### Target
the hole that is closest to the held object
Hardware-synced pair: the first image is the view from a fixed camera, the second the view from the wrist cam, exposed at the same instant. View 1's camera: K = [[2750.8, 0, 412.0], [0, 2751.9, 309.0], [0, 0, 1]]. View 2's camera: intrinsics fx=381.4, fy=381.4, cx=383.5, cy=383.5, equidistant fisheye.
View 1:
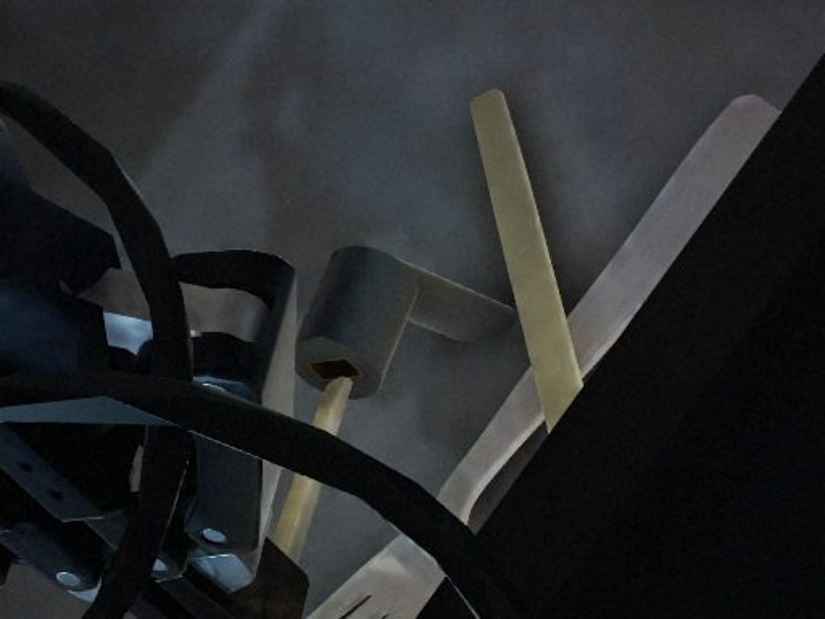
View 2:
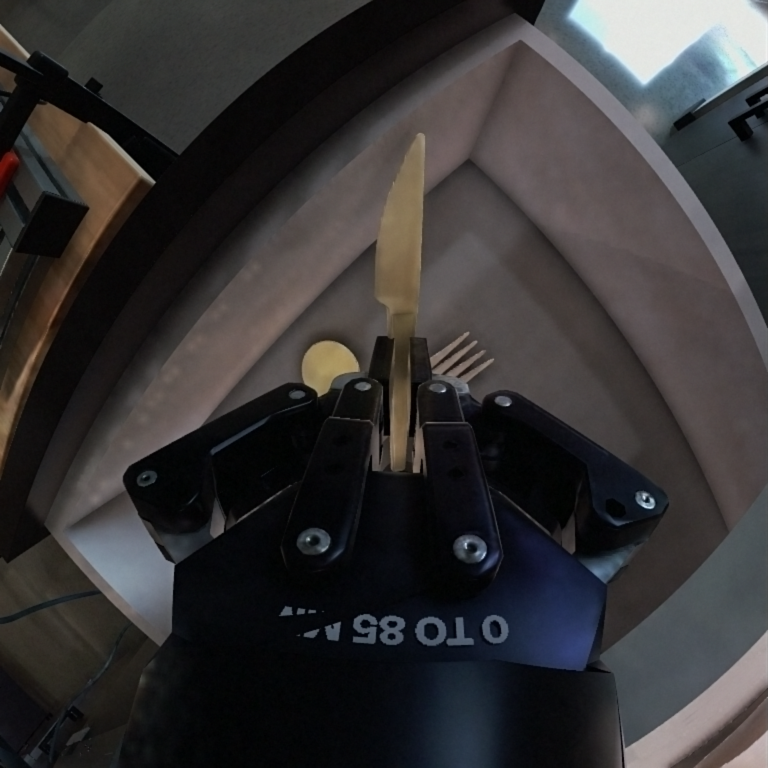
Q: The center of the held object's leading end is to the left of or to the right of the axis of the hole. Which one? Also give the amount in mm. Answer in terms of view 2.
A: left, 3.0 mm
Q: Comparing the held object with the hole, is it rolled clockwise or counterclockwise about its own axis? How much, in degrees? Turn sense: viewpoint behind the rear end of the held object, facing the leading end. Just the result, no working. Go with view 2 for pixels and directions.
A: counterclockwise, 18 deg
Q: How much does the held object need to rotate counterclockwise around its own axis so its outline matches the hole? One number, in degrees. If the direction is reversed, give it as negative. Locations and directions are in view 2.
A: -18
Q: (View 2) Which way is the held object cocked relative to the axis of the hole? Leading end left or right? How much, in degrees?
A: right, 4 deg
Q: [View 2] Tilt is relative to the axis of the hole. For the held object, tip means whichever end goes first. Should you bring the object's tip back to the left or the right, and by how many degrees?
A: The left, 4°
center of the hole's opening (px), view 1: (334, 369)
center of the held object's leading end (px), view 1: (340, 381)
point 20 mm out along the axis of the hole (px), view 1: (304, 442)
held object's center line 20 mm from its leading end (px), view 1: (315, 454)
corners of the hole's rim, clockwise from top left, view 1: (308, 363), (348, 359), (361, 375), (321, 379)
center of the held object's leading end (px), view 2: (397, 469)
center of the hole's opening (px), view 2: (403, 475)
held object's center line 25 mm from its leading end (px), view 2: (399, 433)
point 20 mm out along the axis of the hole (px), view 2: (407, 447)
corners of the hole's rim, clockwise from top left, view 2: (393, 469), (413, 472), (413, 480), (392, 478)
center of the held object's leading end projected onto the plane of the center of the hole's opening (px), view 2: (397, 474)
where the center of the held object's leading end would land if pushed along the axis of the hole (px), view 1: (345, 368)
